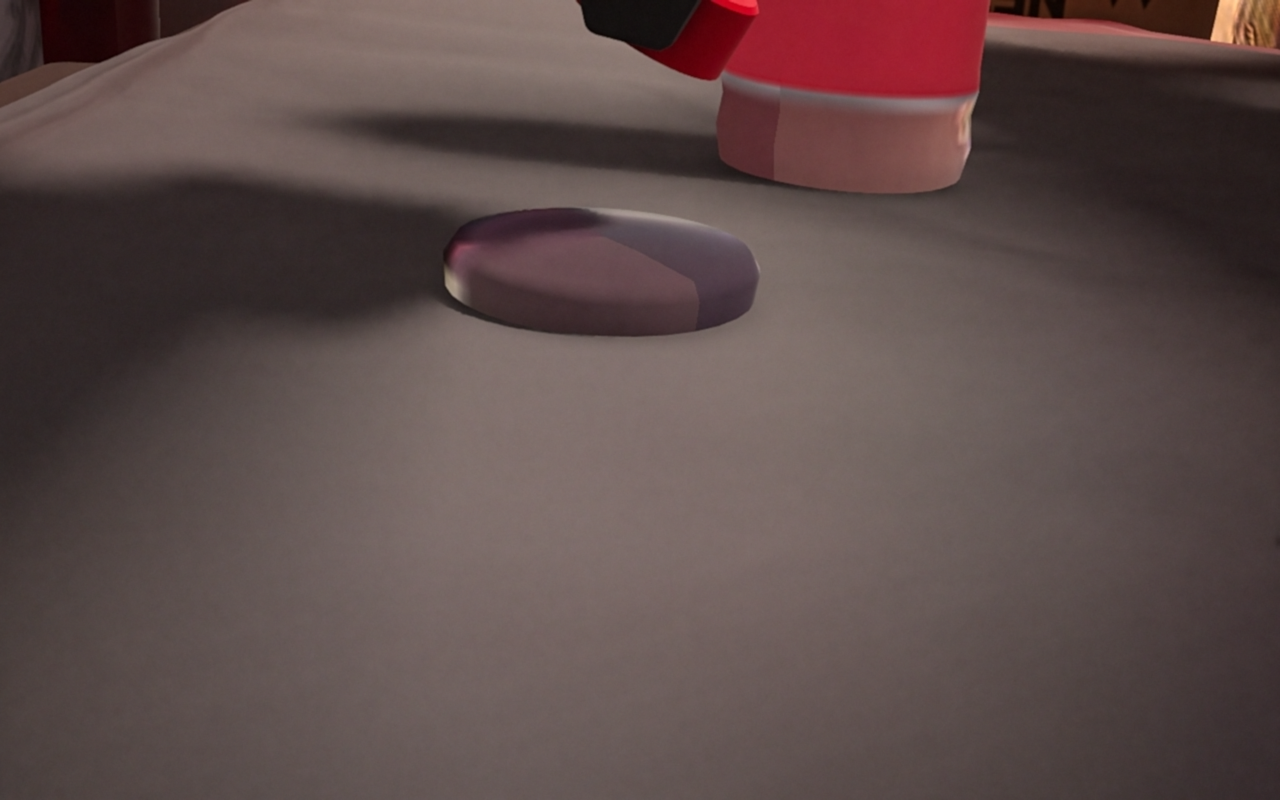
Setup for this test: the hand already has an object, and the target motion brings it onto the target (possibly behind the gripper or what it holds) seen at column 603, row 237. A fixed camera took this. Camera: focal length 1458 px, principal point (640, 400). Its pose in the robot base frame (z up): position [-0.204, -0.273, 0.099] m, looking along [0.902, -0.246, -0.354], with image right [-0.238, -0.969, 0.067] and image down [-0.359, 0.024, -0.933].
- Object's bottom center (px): (645, 31)
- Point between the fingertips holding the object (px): (653, 33)
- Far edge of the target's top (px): (606, 203)
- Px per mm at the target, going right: 5.8
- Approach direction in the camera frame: [-0.07, 0.93, 0.35]
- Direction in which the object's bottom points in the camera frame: [-0.50, 0.75, 0.43]
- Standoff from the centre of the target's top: 33.4 mm
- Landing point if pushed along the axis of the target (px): (633, 218)
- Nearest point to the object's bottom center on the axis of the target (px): (614, 40)
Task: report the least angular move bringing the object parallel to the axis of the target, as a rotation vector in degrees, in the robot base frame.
[-24, 14, 0]
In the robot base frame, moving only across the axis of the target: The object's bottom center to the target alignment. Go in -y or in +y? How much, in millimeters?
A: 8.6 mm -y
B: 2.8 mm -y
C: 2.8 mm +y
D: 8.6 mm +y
D
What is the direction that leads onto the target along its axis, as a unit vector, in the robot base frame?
[0.00, 0.00, -1.00]
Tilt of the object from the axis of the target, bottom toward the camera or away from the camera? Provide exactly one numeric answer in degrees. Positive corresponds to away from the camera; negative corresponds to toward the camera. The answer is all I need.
8
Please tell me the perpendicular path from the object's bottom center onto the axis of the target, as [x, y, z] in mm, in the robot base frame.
[-13.2, 8.6, 0.0]
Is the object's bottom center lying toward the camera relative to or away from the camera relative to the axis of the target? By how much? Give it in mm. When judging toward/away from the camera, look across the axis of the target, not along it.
Away, 14.8 mm
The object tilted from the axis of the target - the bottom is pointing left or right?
Left
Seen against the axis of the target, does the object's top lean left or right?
Right
